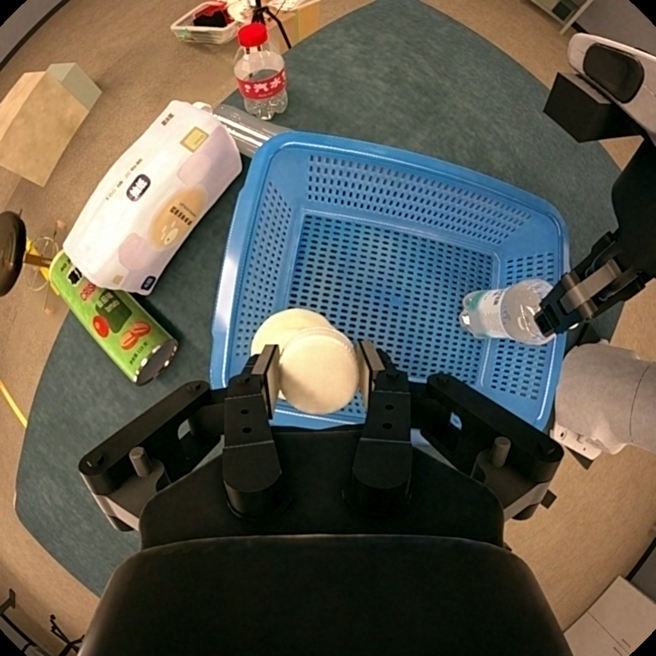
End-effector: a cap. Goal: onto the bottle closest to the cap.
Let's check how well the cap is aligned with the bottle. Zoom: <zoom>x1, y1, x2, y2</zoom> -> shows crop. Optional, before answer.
<zoom>230, 270, 440, 480</zoom>
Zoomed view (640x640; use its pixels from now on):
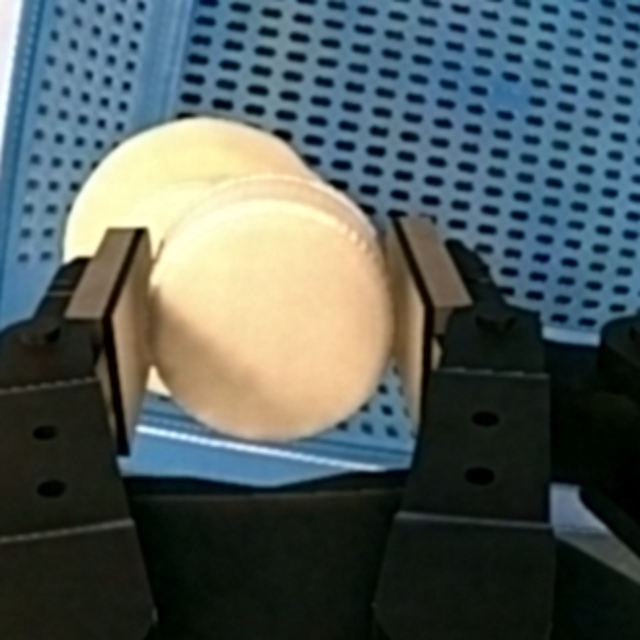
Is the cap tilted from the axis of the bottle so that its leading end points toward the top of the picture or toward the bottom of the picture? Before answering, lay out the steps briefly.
Leading end at (270, 286)
20 mm back along its center line: (270, 328)
If it were straight, that would be at (272, 304)
The difference has a component of 25.1 px toward the bottom of the picture
At about 6.62 px/mm, that's 25.1 / 6.62 = 3.8 mm
Its tail end leans asin(3.8 / 20) = 11° that way, so its leading end points toward the top of the picture
So: Up
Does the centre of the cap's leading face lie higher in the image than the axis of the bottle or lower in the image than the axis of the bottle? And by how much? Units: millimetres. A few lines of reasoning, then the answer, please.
Leading end at (270, 286), bottle at (195, 279)
Gap along the axis ≈ 20.5 mm
Pushed straight on, it lands at (269, 272)
Its miss has a component of 7.6 px toward the top of the picture
Scale that way ≈ 5.18 px/mm
Offset = 7.6 / 5.18 = 1.5 mm
So: Higher, 1.5 mm
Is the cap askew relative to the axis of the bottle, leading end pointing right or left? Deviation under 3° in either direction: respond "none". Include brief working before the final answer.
Leading end at (270, 286)
20 mm back along its center line: (270, 328)
If it were straight, that would be at (272, 304)
The difference has a component of 1.6 px left
At about 6.73 px/mm, that's 1.6 / 6.73 = 0.2 mm
Its tail end leans asin(0.2 / 20) = 1° that way, so its leading end points right
So: none
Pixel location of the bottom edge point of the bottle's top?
(196, 369)
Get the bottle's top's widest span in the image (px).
182 px
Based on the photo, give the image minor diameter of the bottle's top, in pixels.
176 px
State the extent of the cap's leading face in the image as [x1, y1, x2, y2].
[152, 170, 388, 393]
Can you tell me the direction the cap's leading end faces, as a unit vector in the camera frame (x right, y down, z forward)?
[-0.03, -0.20, 0.98]
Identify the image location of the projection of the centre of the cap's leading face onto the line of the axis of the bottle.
(187, 294)
